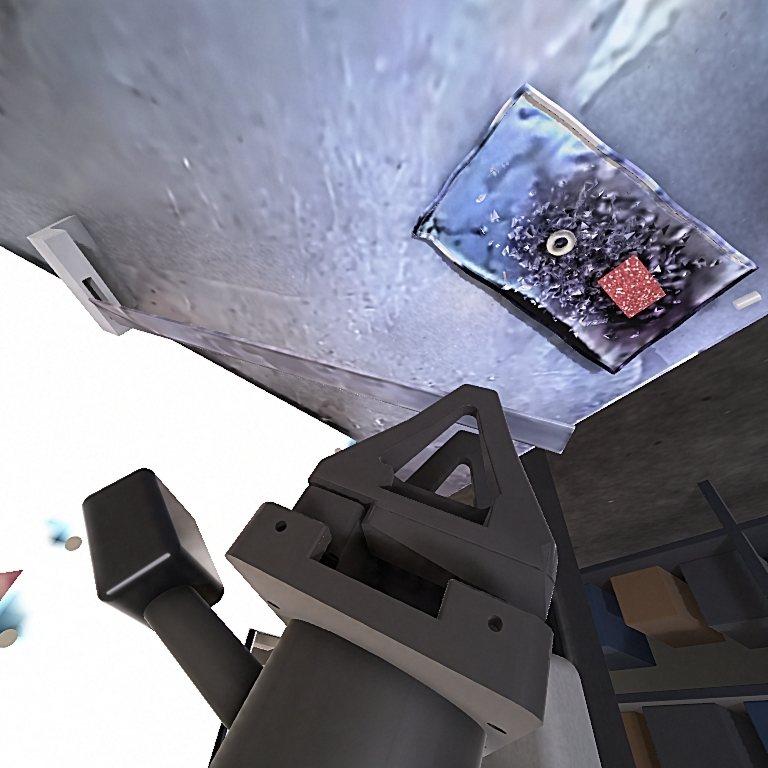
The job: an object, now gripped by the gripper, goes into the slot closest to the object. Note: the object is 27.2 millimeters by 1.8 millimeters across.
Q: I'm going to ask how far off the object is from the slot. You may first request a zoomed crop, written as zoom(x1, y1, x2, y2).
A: zoom(70, 250, 220, 400)
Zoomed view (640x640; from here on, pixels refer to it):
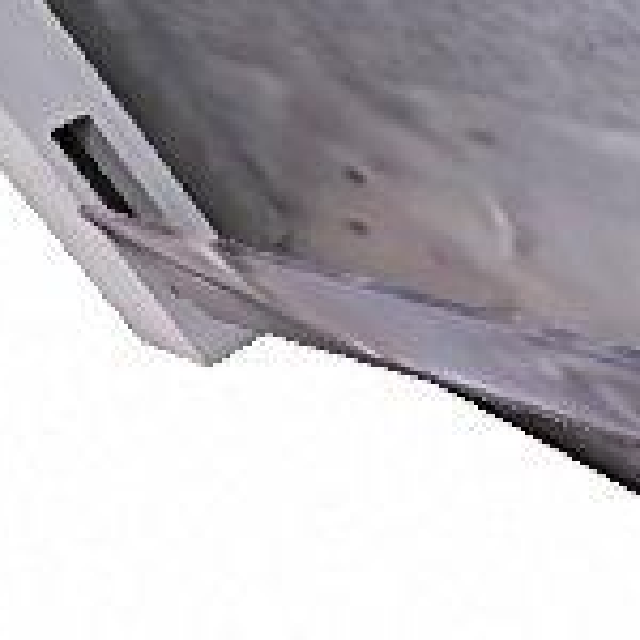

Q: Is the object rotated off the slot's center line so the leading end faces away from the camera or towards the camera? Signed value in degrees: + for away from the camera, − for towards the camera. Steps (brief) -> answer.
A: If it were straight, the object would be seen about 22° from end-on
It's seen about 31° from end-on
Its tail end leans 31 - 22 = 9° away from the camera, so its leading end points towards the camera
So: -9

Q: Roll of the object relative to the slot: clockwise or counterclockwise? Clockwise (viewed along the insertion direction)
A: Counterclockwise
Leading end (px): (149, 263)
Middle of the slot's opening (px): (134, 209)
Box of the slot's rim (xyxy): [47, 112, 214, 300]
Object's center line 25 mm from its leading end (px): (248, 291)
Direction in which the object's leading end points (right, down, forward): [-0.90, -0.24, 0.37]
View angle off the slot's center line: 21°
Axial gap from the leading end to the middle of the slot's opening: 10.2 mm
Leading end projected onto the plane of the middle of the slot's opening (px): (122, 254)
